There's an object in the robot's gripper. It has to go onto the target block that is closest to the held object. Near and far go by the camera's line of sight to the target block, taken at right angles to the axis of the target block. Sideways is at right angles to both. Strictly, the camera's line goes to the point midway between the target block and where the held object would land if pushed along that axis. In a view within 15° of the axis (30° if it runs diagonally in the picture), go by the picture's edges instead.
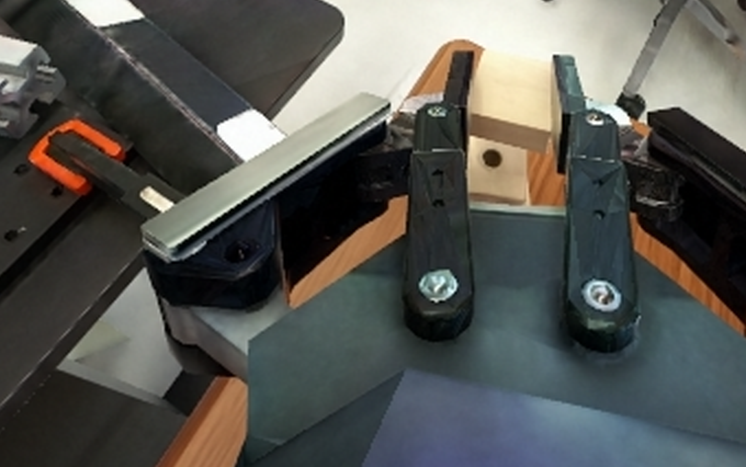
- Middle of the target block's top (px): (492, 158)
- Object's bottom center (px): (513, 111)
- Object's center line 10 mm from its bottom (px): (514, 94)
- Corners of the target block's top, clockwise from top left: (460, 120), (528, 130), (527, 200), (453, 189)
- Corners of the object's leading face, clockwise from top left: (484, 72), (560, 89), (546, 155), (462, 134)
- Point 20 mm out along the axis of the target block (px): (503, 134)
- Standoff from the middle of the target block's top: 34.8 mm
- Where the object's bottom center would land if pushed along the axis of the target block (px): (493, 155)
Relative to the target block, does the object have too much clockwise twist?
Yes.
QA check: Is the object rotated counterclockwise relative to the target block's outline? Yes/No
No
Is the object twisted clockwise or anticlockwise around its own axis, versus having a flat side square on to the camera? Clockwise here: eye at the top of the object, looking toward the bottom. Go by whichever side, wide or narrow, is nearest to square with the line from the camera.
Clockwise
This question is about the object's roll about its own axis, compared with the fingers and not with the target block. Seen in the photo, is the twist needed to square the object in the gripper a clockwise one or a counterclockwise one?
It's a counterclockwise twist.
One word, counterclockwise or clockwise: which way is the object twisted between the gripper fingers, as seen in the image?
clockwise
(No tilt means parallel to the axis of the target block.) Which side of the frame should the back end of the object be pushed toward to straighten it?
Right
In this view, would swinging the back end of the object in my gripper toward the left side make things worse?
Yes
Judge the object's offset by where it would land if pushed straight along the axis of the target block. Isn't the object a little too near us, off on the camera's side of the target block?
No
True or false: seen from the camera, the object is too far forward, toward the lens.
False
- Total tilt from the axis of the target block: 11°
